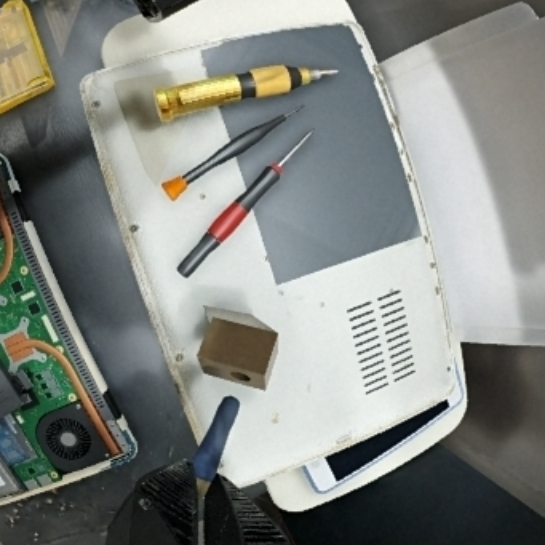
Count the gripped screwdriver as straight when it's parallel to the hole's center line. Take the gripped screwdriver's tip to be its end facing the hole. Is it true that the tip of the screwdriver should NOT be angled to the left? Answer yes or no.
no
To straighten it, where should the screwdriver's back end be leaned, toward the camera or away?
It should be leaned toward the camera.
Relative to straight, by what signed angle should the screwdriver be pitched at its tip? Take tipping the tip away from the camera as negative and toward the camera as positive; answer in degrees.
-9°
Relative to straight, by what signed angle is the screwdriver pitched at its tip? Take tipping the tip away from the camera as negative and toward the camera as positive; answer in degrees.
+9°
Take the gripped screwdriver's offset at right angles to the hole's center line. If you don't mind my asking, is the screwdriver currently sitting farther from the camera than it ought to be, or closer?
closer
